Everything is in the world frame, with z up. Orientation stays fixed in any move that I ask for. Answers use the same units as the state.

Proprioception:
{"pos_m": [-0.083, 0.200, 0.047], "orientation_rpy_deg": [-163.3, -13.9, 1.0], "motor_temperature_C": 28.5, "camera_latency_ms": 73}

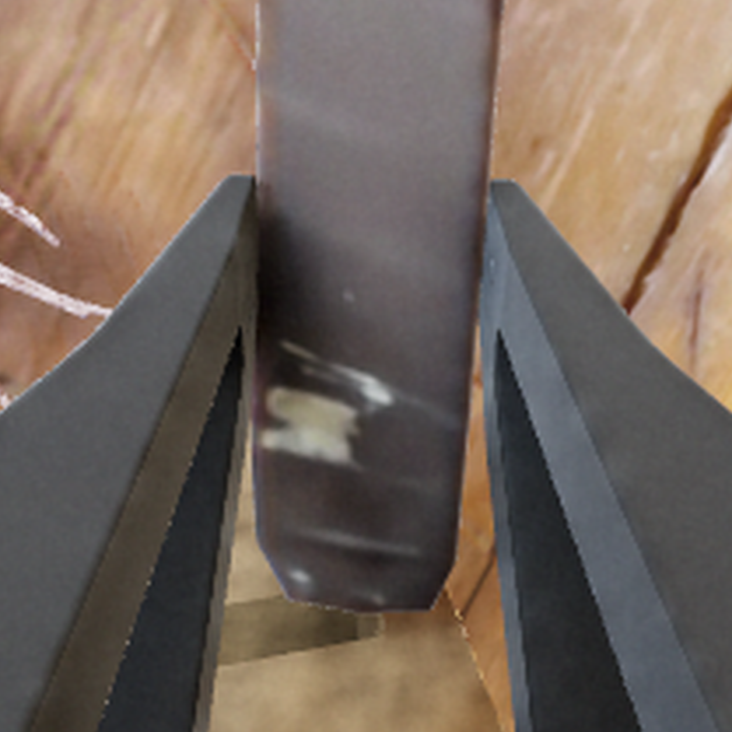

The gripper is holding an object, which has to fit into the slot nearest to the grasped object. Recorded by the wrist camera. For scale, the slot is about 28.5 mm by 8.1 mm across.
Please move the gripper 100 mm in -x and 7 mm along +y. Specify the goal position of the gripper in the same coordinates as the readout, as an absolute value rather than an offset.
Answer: [-0.183, 0.207, 0.047]

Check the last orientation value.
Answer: [-163.3, -13.9, 1.0]
